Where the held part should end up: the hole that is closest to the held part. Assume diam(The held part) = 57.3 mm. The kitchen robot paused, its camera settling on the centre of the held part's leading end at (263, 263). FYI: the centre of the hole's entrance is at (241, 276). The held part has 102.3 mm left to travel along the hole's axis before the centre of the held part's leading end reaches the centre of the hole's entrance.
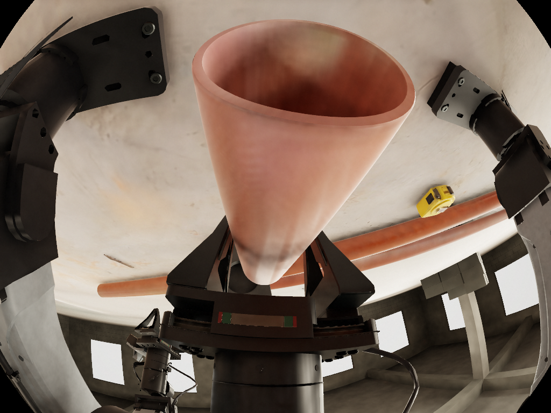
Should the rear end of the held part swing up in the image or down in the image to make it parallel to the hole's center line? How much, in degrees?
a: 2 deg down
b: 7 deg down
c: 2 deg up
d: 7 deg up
d
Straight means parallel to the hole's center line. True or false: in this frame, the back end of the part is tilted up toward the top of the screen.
False
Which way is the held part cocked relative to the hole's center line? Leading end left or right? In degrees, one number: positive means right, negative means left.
+1
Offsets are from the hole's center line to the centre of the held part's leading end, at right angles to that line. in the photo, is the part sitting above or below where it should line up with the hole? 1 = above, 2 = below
2
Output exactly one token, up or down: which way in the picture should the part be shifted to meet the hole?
up
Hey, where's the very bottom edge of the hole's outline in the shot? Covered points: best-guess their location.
(241, 293)
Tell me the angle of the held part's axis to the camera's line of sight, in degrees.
11 deg
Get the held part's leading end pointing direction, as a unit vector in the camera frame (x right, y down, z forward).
[-0.09, 0.43, 0.90]
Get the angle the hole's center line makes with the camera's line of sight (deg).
14 deg
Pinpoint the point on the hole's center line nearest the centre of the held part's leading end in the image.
(240, 257)
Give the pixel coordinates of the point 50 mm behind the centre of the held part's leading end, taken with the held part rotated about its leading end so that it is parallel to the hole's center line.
(267, 249)
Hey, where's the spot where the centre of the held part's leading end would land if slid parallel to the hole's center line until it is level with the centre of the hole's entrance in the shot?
(259, 281)
